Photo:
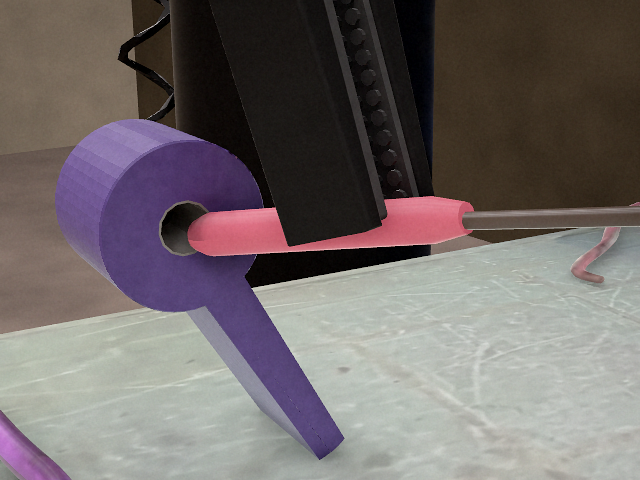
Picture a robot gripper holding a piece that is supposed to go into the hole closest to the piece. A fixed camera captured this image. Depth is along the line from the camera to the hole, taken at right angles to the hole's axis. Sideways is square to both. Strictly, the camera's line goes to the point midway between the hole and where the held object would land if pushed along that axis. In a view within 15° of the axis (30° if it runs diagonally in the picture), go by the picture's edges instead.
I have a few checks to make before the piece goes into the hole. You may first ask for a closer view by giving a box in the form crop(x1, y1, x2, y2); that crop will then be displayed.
crop(130, 180, 300, 350)
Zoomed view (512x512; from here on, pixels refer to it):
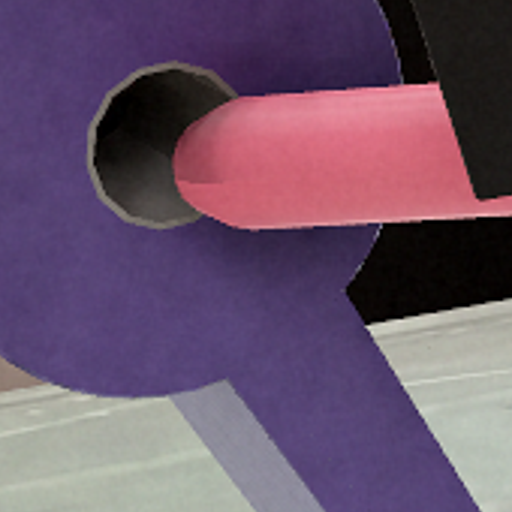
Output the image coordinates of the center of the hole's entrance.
x=168, y=145
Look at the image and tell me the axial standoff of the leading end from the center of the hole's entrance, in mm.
1.4
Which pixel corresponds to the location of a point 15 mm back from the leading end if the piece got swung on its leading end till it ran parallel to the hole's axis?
x=288, y=213
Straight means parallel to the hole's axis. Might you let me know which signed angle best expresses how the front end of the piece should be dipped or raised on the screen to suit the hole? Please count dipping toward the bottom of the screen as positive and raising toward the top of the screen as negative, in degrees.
-22°
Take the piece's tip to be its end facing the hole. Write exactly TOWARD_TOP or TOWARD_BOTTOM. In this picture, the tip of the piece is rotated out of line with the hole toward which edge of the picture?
TOWARD_BOTTOM
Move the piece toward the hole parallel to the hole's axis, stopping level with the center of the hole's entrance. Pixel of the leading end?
x=199, y=161
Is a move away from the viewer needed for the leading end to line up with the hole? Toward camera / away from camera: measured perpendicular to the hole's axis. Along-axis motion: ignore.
no
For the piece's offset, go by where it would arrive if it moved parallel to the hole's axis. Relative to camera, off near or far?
Far
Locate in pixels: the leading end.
x=206, y=166
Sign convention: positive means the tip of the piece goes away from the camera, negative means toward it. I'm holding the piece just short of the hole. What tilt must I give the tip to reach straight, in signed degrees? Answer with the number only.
10
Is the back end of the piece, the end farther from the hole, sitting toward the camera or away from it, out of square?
Away from it
